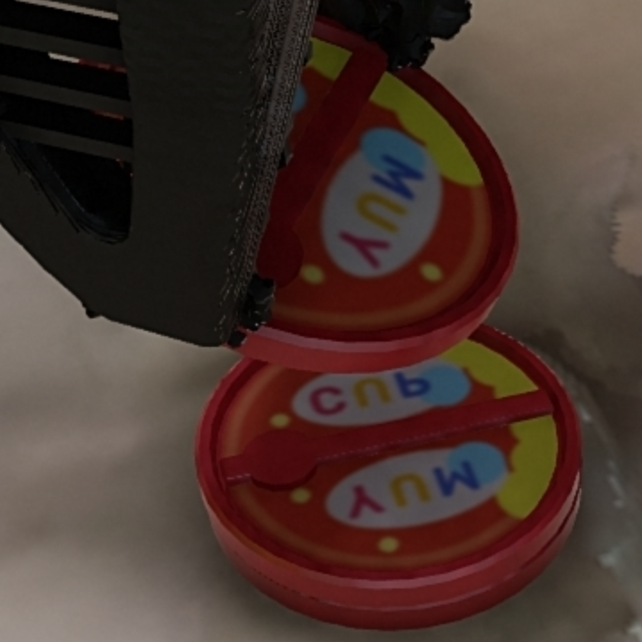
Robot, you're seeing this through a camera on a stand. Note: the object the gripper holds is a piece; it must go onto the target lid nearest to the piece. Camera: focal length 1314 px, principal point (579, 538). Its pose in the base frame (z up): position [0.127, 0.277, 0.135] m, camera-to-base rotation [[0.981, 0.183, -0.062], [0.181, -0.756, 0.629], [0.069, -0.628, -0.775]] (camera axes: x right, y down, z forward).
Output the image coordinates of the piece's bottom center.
(298, 188)
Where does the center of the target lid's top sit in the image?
(390, 431)
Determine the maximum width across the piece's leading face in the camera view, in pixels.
473
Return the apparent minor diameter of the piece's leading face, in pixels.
317
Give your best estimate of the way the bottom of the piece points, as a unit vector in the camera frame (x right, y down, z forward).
[-0.41, 0.49, 0.77]
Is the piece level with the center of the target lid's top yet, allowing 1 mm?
no
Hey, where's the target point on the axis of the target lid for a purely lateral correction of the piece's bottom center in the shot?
(377, 211)
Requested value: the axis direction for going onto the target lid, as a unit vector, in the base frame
[0.00, 0.00, -1.00]
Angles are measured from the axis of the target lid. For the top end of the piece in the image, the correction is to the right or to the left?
left
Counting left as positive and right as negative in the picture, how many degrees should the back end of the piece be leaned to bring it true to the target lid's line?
19°
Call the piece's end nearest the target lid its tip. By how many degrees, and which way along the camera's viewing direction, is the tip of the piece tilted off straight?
10° away from the camera
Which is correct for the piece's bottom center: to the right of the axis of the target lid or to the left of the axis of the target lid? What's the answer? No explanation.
left
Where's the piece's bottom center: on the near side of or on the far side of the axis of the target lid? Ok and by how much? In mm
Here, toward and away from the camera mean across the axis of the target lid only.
4.7 mm to the far side
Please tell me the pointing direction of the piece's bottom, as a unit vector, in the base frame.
[-0.36, 0.04, -0.93]
